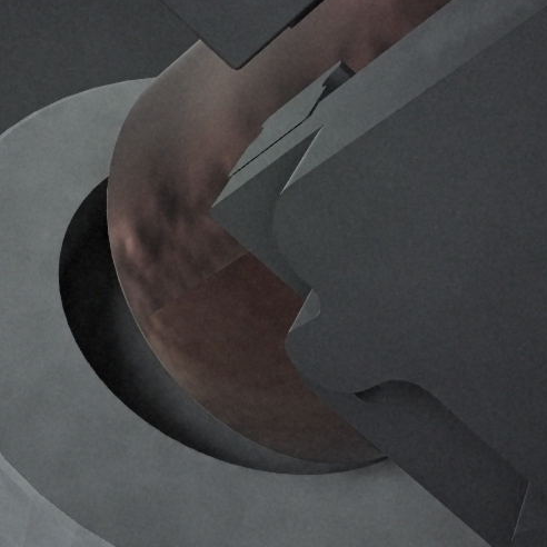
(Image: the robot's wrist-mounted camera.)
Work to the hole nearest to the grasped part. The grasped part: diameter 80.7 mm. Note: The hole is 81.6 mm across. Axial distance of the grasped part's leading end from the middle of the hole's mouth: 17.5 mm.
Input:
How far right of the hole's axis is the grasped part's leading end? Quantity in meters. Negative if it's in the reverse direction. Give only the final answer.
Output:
0.0031
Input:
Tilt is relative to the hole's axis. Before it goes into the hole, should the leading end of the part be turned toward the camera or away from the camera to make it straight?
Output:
toward
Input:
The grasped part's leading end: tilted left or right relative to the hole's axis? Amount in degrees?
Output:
Left, 22°
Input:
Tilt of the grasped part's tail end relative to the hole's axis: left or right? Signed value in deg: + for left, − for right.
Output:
-22
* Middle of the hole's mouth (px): [269, 288]
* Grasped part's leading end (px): [307, 241]
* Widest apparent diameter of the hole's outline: 422 px
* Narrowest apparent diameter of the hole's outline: 311 px
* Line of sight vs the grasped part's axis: 41°
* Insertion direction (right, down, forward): [-0.26, 0.69, 0.67]
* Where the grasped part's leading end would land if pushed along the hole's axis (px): [281, 301]
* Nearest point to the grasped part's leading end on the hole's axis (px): [294, 228]
